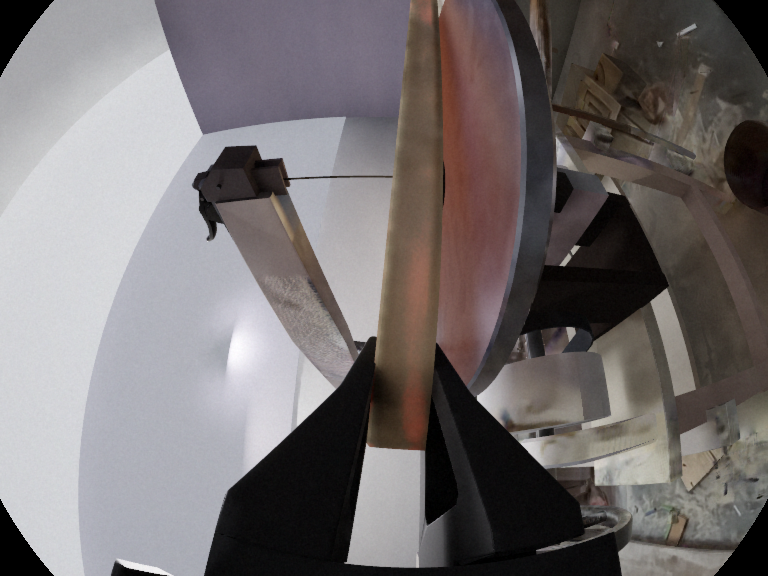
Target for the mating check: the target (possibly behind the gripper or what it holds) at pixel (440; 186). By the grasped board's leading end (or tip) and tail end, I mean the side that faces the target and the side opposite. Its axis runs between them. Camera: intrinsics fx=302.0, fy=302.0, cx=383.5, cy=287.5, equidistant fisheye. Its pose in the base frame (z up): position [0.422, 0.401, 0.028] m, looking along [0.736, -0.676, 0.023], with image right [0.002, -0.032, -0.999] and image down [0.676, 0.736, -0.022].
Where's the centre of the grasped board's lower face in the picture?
(422, 188)

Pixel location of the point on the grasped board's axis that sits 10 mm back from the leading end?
(405, 186)

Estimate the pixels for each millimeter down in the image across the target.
1.6

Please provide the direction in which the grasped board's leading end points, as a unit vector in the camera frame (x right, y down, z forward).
[1.00, 0.10, 0.00]

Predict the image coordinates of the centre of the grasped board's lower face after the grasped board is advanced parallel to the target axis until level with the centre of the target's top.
(440, 189)

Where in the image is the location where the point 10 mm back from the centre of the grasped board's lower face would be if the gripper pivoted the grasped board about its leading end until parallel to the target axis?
(405, 187)

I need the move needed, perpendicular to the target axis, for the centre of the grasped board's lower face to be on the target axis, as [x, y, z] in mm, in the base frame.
[-1.4, -0.7, 0.0]

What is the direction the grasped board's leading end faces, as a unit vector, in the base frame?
[0.06, 0.04, -1.00]

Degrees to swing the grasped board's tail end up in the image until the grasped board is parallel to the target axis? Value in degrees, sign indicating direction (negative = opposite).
-4

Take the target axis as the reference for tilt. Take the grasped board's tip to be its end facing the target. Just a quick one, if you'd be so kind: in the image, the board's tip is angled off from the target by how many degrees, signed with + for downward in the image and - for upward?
+4°

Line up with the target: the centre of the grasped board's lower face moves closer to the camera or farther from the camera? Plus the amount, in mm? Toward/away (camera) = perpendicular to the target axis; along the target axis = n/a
Hard to tell from this view: probably between 4.0 mm closer and 13.0 mm farther. A closer look or another angle would help.

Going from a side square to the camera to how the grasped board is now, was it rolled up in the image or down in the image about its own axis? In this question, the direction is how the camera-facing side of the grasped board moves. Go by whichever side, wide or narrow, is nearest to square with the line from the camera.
up

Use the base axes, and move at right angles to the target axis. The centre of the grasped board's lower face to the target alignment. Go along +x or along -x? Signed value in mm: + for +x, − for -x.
-1.4
